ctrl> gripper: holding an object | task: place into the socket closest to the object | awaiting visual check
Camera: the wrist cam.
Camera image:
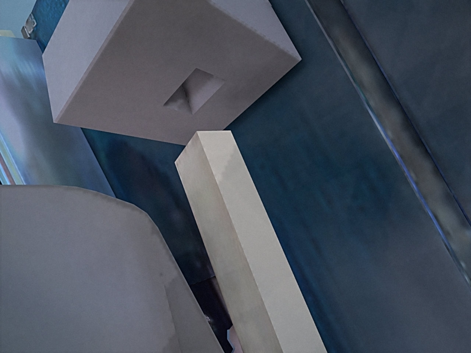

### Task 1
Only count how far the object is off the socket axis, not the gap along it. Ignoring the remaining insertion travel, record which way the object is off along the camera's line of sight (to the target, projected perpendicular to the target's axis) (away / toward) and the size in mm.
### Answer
Toward, 11 mm
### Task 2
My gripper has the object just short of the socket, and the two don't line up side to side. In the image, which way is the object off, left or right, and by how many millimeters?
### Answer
Left, 5 mm
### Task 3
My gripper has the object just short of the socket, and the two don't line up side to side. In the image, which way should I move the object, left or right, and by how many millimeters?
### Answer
Right, 5 mm
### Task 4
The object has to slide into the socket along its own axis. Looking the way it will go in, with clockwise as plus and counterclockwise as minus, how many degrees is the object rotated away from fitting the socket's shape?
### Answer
-15°
